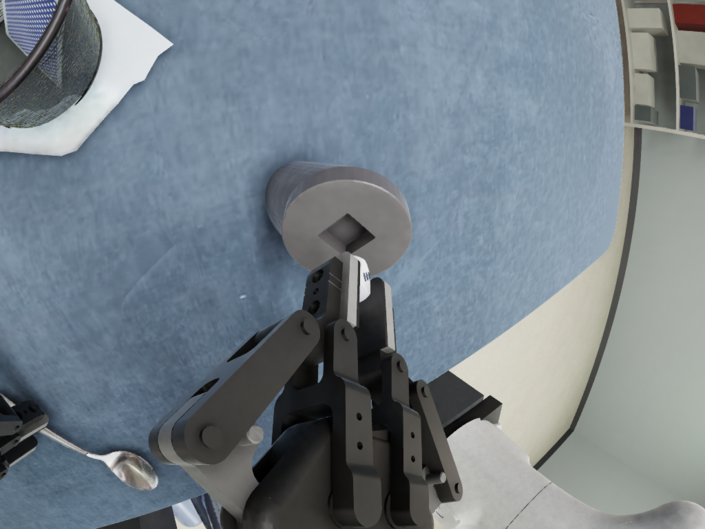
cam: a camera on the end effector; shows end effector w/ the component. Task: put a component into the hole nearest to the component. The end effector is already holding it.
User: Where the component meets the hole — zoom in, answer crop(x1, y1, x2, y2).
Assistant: crop(300, 170, 440, 310)
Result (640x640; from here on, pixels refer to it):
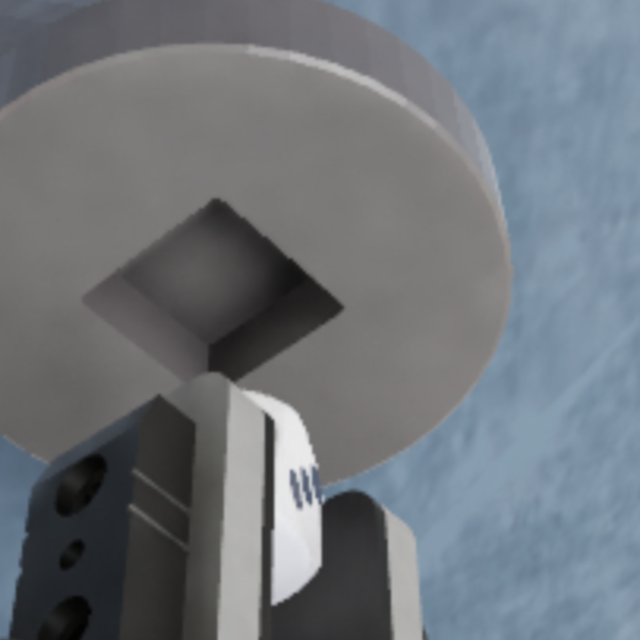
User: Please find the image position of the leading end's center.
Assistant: (229, 443)
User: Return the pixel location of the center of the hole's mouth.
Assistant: (212, 303)
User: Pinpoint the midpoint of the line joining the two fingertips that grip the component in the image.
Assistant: (241, 541)
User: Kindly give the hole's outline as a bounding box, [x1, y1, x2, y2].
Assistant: [77, 195, 347, 400]
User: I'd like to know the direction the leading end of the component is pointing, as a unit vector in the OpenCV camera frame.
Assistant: [0.01, -0.72, 0.70]
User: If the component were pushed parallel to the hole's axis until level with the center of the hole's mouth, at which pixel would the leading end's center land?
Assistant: (230, 287)
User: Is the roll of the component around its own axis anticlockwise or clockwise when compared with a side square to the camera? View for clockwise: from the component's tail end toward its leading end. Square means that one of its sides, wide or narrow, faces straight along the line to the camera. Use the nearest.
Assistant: anticlockwise
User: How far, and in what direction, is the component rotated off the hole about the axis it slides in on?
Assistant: 24.6 degrees clockwise
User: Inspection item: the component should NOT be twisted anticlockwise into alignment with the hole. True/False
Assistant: False
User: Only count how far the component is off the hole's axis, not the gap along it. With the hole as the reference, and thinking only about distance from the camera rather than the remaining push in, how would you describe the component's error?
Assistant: Closer to the camera than the target
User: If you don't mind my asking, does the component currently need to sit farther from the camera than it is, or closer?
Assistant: farther
